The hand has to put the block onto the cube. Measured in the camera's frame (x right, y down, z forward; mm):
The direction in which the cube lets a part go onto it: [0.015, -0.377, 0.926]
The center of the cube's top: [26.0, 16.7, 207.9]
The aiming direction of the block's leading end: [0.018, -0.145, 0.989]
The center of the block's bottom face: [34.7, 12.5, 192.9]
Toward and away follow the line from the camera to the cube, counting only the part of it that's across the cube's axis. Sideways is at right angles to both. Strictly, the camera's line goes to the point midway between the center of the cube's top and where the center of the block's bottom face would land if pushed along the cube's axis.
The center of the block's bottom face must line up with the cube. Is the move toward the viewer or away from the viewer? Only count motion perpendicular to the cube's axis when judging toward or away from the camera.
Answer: Away
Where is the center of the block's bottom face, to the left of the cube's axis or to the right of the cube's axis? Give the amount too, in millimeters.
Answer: 11.3 mm right
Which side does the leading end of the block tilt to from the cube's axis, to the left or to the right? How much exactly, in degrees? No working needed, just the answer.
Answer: 4° left
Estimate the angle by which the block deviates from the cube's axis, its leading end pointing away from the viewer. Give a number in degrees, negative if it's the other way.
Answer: 13
